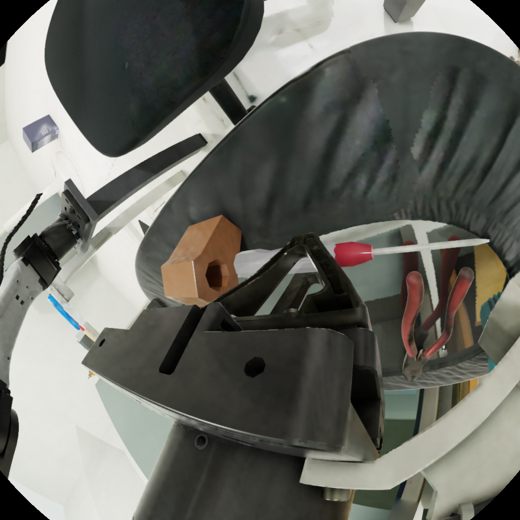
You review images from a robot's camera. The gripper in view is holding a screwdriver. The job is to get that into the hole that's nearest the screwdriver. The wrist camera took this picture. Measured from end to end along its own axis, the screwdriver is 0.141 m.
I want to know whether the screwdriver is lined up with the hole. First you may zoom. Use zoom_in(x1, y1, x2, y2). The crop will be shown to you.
zoom_in(180, 180, 340, 340)
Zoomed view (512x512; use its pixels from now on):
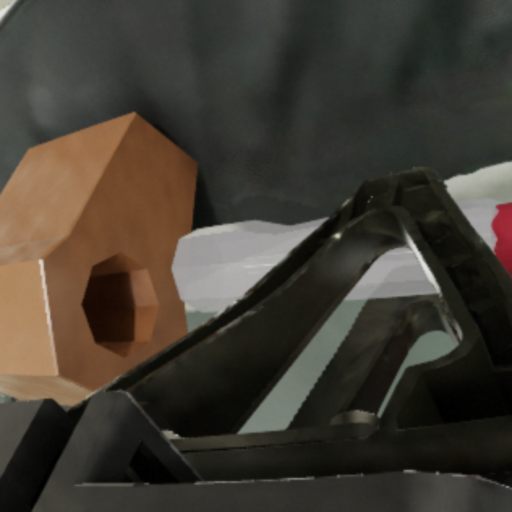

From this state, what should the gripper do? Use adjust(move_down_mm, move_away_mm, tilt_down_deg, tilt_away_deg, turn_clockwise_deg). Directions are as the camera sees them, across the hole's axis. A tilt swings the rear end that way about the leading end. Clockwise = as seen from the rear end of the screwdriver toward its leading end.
adjust(5.6, 0.8, -1, -1, 0)

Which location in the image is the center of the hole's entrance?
x=122, y=304

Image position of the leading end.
x=192, y=271

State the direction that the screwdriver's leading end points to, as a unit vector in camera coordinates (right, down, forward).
[-0.80, 0.08, 0.59]

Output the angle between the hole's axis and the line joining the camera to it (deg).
42.7

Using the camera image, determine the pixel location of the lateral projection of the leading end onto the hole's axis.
x=197, y=298

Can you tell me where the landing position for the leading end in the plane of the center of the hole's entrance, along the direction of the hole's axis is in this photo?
x=117, y=280

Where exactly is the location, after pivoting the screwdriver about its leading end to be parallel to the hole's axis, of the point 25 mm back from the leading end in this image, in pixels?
x=294, y=258
